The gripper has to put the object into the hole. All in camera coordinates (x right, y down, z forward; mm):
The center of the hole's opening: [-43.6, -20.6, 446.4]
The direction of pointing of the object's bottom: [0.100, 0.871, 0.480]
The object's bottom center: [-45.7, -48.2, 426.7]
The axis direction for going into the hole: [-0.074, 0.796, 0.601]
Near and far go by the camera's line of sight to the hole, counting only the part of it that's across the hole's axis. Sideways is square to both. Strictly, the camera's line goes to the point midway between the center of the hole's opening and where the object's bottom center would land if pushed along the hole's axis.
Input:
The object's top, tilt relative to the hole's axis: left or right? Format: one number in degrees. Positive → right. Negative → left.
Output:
-9
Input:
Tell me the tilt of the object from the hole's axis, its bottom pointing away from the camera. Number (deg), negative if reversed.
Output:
-9
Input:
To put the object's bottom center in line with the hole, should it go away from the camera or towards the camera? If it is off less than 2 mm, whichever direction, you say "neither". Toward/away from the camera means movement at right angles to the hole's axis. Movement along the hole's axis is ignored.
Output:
neither
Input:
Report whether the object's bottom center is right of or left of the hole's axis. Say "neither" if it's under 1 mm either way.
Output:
Left
